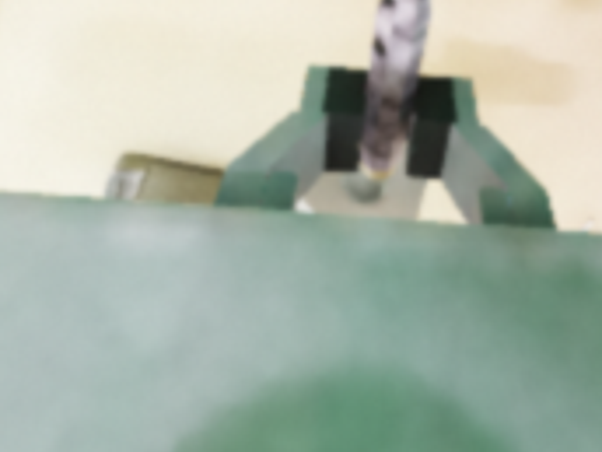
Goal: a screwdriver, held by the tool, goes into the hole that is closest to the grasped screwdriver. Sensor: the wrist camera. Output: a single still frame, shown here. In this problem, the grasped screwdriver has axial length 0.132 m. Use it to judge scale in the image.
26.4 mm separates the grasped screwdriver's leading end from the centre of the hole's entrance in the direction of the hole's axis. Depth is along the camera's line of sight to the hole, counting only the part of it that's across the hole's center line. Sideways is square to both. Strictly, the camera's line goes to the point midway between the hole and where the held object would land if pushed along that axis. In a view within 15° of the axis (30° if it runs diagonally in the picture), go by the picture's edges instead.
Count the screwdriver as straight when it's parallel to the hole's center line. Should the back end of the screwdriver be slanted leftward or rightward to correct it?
It should be slanted rightward.

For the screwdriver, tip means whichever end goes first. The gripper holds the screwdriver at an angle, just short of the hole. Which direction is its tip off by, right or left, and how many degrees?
Right, 8 degrees

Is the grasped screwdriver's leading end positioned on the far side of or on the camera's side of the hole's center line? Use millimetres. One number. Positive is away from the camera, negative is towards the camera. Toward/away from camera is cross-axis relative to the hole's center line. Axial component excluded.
-6.5

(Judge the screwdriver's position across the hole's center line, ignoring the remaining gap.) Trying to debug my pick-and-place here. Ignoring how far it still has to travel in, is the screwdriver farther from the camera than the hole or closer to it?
Closer

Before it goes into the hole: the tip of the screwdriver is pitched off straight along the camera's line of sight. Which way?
Toward the lens

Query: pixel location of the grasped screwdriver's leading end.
x=377, y=163

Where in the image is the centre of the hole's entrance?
x=365, y=177

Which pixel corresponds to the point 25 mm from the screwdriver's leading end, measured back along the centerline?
x=386, y=109

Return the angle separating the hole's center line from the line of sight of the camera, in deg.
24

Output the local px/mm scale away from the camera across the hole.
3.3

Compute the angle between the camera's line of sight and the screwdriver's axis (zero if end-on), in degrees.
29

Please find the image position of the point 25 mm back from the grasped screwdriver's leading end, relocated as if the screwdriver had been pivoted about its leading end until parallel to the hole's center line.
x=397, y=119

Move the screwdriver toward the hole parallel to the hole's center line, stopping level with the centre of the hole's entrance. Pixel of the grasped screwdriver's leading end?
x=361, y=200
